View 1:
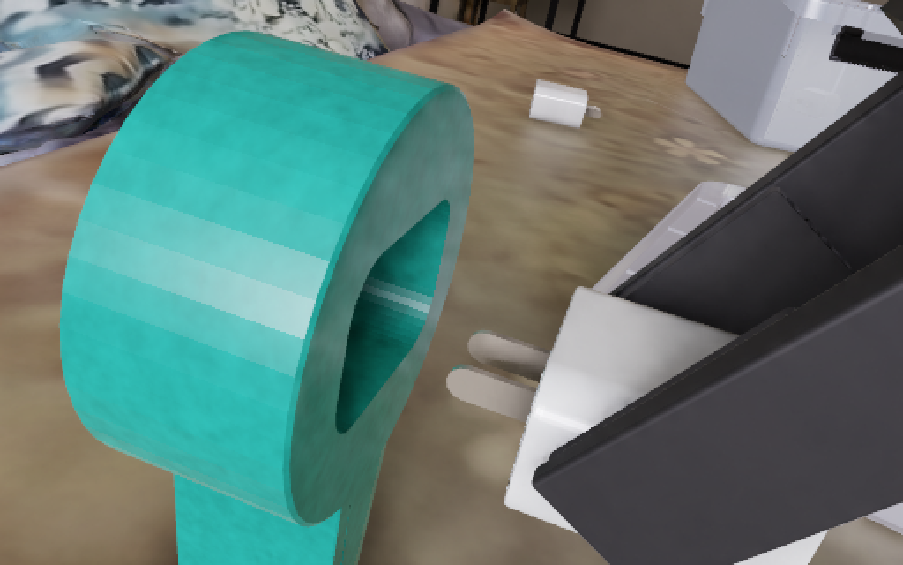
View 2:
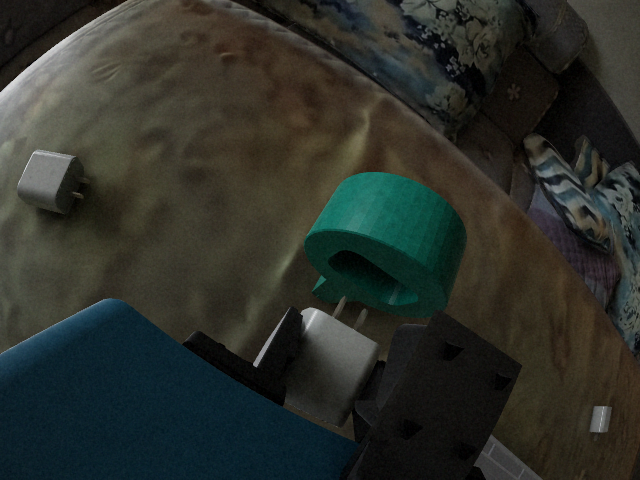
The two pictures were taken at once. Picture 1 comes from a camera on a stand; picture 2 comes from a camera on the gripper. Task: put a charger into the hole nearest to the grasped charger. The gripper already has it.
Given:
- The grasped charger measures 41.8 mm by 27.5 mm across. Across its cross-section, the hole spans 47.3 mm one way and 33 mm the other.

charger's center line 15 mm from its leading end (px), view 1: (539, 385)
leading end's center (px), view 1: (458, 358)
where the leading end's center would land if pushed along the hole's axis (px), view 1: (393, 335)
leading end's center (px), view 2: (355, 302)

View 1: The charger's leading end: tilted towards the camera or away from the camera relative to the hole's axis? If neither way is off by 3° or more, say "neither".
neither
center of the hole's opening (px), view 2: (371, 280)

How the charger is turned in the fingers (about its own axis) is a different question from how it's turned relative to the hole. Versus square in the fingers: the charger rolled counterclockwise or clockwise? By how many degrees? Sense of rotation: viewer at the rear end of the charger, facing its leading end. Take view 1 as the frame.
1° clockwise
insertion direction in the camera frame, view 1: [-0.93, -0.31, 0.19]
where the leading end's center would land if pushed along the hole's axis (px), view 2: (366, 282)

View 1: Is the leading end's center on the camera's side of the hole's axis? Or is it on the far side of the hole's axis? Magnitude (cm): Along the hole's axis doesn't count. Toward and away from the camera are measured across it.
0.2 cm to the far side
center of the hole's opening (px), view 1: (399, 308)
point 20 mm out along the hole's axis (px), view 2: (354, 315)
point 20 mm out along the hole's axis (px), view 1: (505, 344)
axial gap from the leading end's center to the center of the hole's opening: 1.3 cm

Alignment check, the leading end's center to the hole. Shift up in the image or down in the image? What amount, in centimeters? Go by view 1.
0.5 cm up
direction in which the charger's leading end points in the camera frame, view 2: [0.47, -0.78, 0.42]
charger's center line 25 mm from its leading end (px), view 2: (333, 346)
